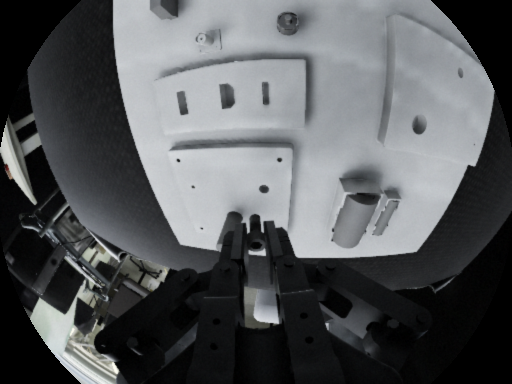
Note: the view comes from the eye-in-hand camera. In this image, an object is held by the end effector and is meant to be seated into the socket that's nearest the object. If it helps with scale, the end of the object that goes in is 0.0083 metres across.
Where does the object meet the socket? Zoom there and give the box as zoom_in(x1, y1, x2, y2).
zoom_in(200, 150, 310, 260)
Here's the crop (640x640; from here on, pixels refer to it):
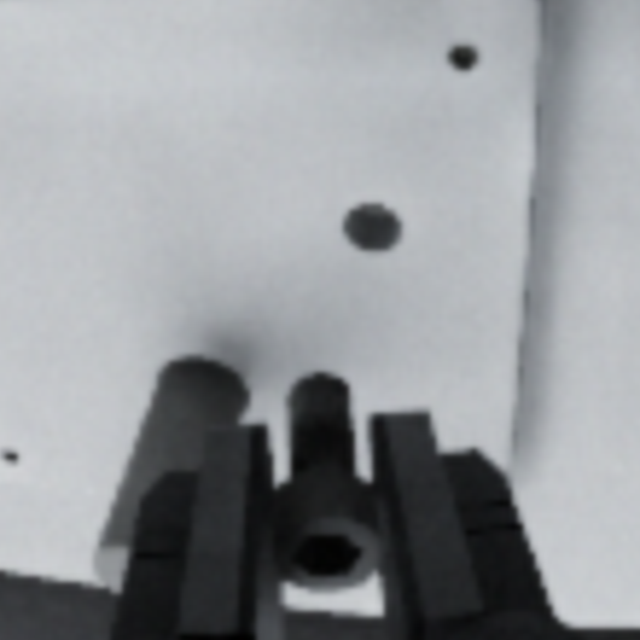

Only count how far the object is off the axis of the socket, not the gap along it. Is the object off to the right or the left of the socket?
It's off to the left.

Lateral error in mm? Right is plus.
-2.8 mm

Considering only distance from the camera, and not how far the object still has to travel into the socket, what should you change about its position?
Move it closer to the camera

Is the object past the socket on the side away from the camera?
Yes

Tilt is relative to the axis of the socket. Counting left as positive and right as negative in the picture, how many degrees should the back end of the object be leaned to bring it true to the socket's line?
10°

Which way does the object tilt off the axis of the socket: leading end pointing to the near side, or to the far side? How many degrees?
8 degrees to the far side

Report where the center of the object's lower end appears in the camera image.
(318, 395)

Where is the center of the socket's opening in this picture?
(373, 228)

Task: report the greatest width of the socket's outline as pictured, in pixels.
59

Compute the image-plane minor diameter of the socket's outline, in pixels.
47

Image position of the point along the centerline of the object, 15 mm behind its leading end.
(323, 474)

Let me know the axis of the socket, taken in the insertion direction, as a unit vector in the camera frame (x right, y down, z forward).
[0.15, -0.60, 0.79]

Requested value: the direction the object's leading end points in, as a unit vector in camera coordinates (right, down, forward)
[-0.04, -0.51, 0.86]

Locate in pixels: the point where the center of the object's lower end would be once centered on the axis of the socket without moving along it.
(345, 373)

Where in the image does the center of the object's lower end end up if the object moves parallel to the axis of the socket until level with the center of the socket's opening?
(349, 250)

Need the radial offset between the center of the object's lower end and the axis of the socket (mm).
5.7
